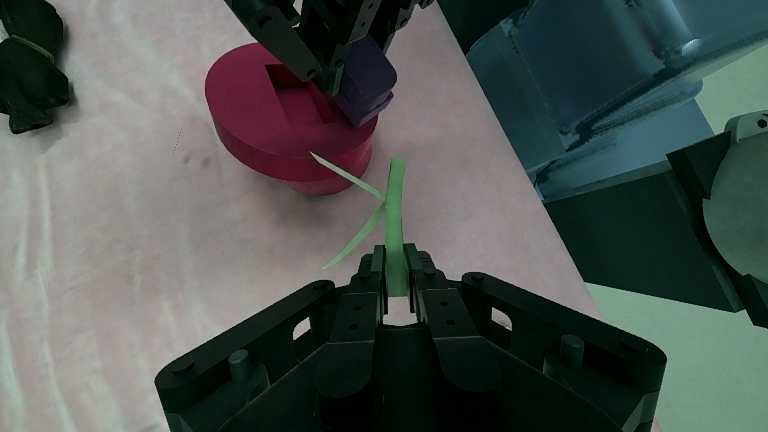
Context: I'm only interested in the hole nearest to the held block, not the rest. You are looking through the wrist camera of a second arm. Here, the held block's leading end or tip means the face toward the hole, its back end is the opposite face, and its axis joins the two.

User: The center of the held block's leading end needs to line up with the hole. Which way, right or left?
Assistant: left

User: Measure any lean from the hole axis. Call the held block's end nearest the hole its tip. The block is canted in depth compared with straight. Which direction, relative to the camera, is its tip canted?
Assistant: Away from the camera

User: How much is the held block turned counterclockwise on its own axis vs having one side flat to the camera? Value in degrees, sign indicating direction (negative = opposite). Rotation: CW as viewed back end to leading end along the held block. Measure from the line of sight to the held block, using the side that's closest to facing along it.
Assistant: -35

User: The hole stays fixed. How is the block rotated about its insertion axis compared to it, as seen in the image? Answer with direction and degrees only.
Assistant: counterclockwise 21 degrees

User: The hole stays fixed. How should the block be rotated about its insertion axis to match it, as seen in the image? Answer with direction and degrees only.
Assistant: clockwise 21 degrees
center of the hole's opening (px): (299, 93)
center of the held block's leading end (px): (346, 82)
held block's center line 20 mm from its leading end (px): (350, 67)
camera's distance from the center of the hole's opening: 24.0 cm
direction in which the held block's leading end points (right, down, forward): [-0.28, 0.04, 0.96]
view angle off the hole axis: 50 deg
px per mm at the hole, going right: 1.4
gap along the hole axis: 19.2 mm
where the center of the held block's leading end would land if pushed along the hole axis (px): (342, 103)
